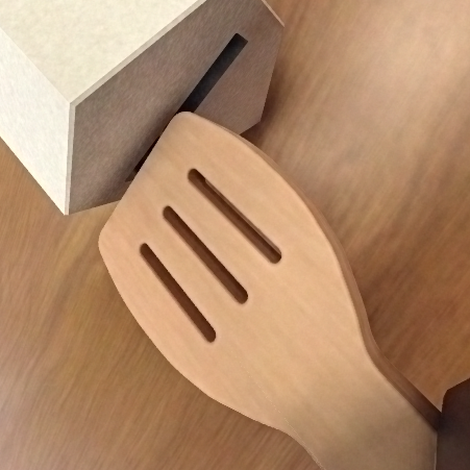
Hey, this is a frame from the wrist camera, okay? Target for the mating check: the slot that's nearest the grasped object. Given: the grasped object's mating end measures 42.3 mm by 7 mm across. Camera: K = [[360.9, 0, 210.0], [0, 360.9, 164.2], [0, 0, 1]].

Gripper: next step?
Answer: Swing the grasped object's back end 16.4° farther from the camera, pivoting on its leading end. Turn it 3.8° counterclockwise, as seen from its back end. Move the grasped object 16.4 mm right. Then guide it straight in.
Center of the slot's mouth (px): [183, 114]
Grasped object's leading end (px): [144, 177]
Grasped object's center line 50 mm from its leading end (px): [316, 369]
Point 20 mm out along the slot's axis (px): [243, 174]
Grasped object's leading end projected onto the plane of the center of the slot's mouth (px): [131, 163]
